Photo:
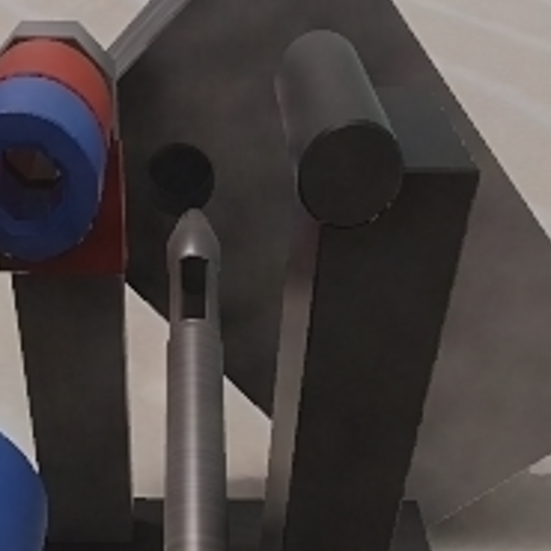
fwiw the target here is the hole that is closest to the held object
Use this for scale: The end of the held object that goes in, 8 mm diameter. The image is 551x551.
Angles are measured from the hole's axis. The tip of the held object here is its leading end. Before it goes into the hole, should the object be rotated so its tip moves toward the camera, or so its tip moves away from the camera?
It should be rotated so its tip moves away from the camera.

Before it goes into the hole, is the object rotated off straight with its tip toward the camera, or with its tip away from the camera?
It's rotated with its tip toward the camera.

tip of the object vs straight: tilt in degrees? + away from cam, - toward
-14.8°

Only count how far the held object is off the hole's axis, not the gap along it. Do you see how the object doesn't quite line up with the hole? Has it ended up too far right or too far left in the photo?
It's ended up too far right.
